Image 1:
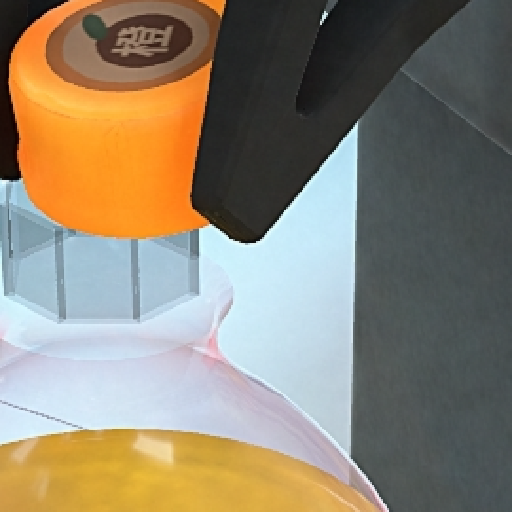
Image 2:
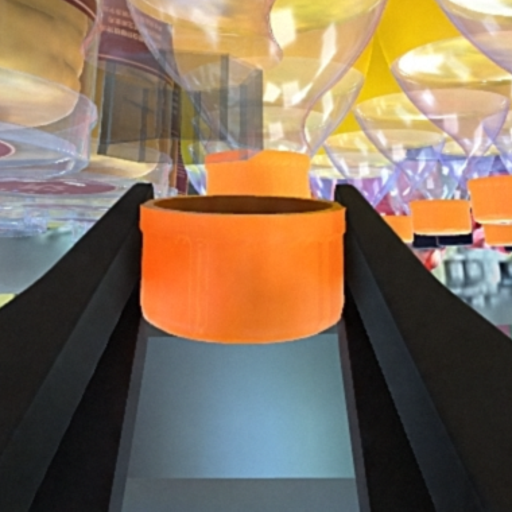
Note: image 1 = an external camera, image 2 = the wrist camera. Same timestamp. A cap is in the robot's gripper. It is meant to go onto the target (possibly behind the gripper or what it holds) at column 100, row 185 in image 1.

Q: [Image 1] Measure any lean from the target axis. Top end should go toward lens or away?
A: away
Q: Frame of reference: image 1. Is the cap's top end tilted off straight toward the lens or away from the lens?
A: Toward the lens, 8 degrees.
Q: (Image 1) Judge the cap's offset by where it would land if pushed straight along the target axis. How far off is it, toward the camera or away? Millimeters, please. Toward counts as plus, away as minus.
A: +8 mm
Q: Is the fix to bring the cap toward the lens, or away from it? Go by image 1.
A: Away from the lens, 8 mm.
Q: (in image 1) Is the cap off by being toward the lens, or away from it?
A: Toward the lens, 8 mm.
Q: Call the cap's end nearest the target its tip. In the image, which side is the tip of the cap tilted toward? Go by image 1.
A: Right
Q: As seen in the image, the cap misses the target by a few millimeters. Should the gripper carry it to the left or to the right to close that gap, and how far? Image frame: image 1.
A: To the left, 7 mm
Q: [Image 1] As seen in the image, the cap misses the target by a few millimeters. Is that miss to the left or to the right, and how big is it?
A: To the right, 7 mm
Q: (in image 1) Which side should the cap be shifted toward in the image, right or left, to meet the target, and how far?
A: Left, 7 mm
